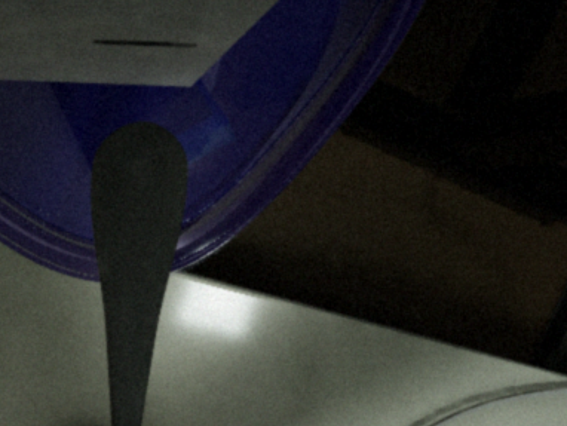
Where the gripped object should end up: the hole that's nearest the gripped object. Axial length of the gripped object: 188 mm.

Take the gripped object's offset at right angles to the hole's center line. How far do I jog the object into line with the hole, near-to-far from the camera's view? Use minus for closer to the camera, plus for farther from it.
+5.4 mm
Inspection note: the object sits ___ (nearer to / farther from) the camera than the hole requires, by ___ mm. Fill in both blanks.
Nearer to, 5.4 mm
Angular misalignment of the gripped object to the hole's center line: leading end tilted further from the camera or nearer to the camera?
further
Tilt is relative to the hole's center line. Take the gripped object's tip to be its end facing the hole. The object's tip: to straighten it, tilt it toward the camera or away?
Toward, by 2°.
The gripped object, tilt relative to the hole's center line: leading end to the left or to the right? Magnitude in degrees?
1° left
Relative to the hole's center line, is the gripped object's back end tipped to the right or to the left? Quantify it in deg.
1° right
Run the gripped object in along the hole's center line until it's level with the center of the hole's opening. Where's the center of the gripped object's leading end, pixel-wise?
(149, 36)
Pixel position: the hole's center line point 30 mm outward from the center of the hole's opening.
(134, 184)
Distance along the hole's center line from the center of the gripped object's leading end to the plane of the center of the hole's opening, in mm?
16.9 mm
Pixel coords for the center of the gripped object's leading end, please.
(142, 121)
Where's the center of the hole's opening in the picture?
(145, 43)
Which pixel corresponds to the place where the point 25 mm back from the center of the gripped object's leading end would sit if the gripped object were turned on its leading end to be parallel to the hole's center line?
(133, 236)
